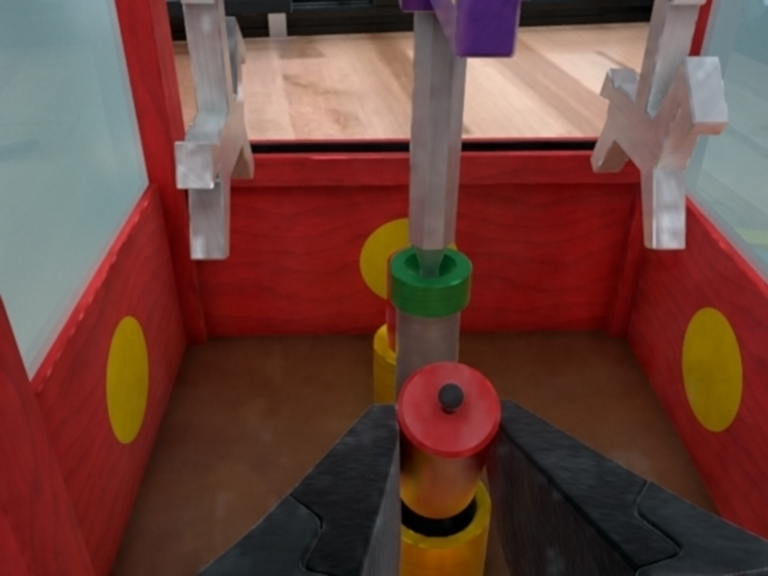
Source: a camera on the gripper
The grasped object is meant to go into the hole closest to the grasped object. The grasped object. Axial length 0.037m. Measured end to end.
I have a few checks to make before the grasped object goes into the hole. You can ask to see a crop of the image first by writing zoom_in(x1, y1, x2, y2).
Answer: zoom_in(250, 146, 680, 576)
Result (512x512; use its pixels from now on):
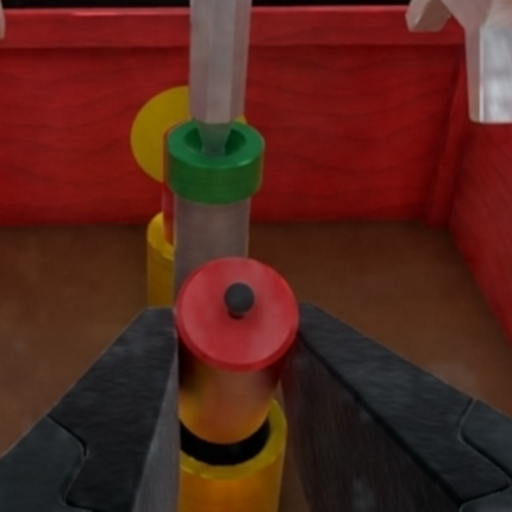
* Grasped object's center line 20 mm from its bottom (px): (230, 347)
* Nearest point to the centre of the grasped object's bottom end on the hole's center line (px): (221, 392)
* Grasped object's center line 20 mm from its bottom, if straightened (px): (227, 289)
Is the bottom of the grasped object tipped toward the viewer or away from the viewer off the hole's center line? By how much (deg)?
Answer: Away, 26 deg
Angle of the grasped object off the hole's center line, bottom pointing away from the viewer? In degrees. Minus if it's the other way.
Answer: 26
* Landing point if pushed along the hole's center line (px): (219, 425)
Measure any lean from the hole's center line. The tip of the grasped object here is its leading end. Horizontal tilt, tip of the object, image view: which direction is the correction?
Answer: Right
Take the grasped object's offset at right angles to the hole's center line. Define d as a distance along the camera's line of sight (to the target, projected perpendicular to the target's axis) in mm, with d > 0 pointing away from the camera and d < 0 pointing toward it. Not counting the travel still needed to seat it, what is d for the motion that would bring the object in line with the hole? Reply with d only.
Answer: 0.6
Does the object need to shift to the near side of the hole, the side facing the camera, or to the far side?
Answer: far
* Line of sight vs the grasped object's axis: 17 deg
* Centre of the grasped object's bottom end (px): (221, 395)
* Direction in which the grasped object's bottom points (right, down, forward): [0.01, 0.53, 0.85]
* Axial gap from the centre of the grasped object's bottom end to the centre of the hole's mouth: 6.4 mm
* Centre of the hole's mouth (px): (219, 422)
